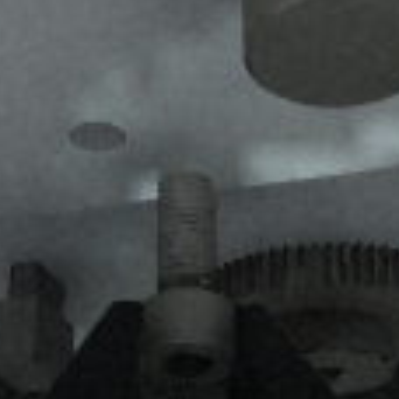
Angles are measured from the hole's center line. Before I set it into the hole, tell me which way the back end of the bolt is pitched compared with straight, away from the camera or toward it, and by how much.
Toward the camera by 7°
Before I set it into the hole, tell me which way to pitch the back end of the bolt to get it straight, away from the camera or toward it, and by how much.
Away from the camera by 7°
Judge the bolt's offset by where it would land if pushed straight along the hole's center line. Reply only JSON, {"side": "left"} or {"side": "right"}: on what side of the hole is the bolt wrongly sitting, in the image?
{"side": "right"}
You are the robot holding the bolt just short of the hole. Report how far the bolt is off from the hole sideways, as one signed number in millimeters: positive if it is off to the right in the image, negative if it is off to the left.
+14 mm
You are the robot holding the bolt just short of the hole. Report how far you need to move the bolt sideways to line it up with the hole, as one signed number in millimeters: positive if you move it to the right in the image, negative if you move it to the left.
-14 mm
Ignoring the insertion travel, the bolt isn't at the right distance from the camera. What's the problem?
It's too close to the camera.
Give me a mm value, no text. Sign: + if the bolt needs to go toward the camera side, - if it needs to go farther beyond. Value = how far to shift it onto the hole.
-10
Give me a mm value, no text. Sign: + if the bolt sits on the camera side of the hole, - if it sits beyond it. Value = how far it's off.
10
